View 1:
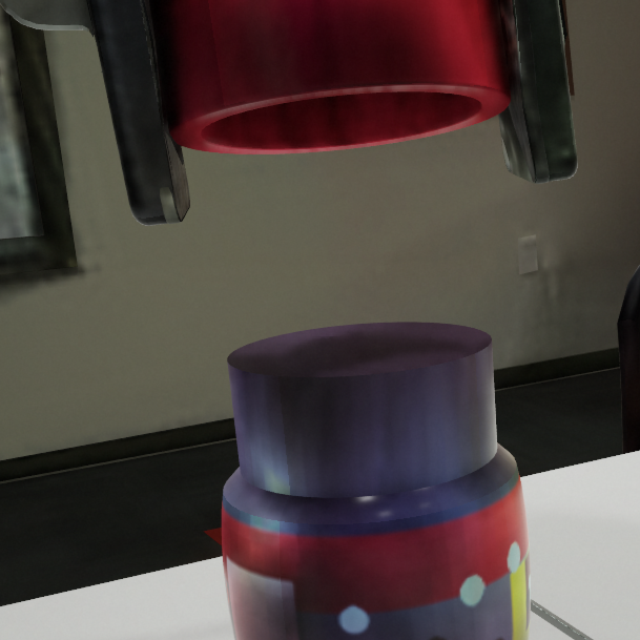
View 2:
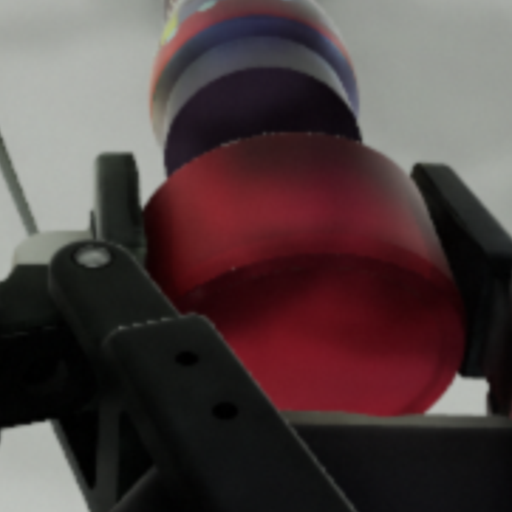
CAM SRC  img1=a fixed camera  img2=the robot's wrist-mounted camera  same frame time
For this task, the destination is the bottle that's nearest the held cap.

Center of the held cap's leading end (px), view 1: (343, 123)
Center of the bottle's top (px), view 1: (361, 346)
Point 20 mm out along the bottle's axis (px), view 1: (350, 220)
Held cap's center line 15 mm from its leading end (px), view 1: (330, 23)
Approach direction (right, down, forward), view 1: [0.05, 0.97, 0.25]
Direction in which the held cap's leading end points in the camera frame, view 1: [0.13, 0.99, 0.08]
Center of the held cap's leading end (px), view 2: (277, 245)
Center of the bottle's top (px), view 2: (262, 157)
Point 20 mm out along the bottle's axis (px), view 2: (270, 205)
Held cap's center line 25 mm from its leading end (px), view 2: (296, 356)
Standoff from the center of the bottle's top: 34.6 mm
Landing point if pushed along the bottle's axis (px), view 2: (261, 156)
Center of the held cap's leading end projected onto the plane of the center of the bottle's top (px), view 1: (362, 347)
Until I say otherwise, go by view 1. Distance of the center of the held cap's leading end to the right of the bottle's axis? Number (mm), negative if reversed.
+0.2
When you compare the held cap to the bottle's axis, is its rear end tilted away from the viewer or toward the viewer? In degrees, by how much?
Away, 10°
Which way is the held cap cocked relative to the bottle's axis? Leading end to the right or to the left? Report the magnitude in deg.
Right, 3°
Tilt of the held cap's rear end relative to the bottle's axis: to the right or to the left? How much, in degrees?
Left, 3°
